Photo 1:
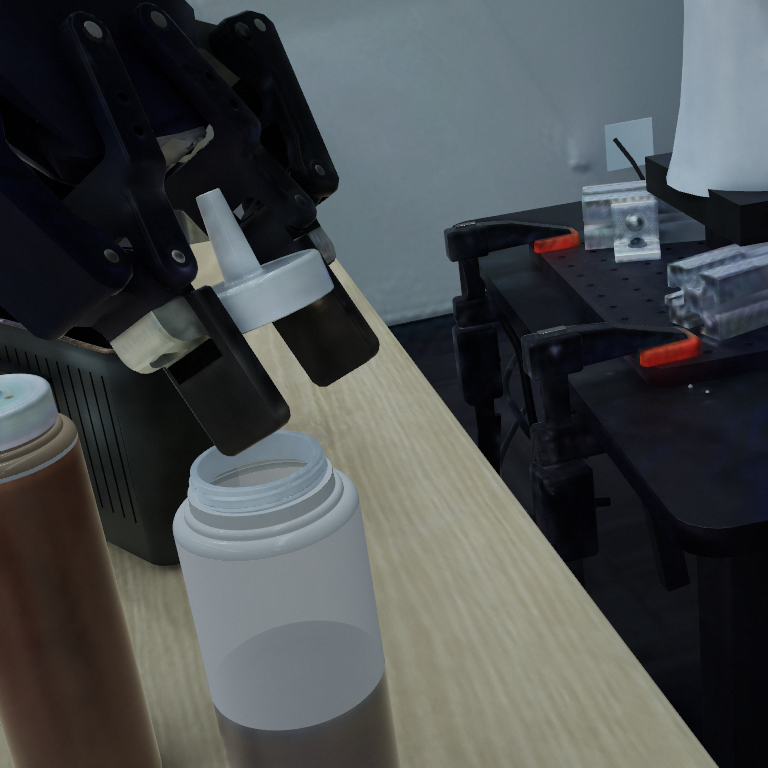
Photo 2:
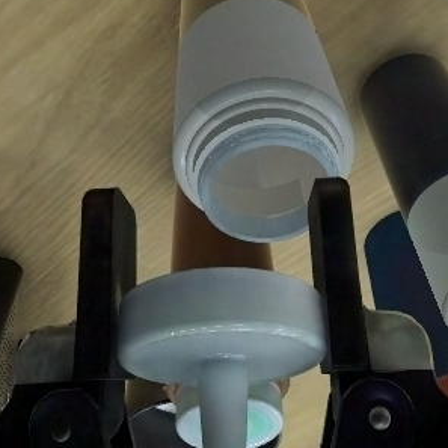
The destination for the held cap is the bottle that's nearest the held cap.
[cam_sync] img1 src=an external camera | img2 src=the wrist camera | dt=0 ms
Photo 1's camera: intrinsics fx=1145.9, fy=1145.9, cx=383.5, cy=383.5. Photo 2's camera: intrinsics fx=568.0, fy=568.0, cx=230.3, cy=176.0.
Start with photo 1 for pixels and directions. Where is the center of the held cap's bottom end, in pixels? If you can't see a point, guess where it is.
(261, 317)

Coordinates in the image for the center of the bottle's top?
(255, 458)

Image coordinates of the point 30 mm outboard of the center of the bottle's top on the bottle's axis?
(234, 348)

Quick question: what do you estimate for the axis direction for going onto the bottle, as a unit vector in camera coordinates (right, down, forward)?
[0.13, 0.92, 0.38]

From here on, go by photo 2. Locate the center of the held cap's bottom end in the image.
(221, 308)

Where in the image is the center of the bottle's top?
(269, 195)

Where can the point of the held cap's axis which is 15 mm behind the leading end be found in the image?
(223, 386)

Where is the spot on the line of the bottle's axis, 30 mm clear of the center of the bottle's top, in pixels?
(284, 291)

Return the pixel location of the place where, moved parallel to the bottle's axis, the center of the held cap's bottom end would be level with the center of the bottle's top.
(216, 197)

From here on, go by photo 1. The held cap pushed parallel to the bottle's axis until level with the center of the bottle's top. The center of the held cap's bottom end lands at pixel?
(283, 436)

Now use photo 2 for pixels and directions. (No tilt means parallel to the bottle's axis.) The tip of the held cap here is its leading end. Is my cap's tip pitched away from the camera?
No.

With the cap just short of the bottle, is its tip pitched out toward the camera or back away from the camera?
Out toward the camera

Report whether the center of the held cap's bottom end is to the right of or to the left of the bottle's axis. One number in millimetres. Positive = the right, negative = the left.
-13.0

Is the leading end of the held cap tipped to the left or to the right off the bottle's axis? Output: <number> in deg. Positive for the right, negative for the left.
2

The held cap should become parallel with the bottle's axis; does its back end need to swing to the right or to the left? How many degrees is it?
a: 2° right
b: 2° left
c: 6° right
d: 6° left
a
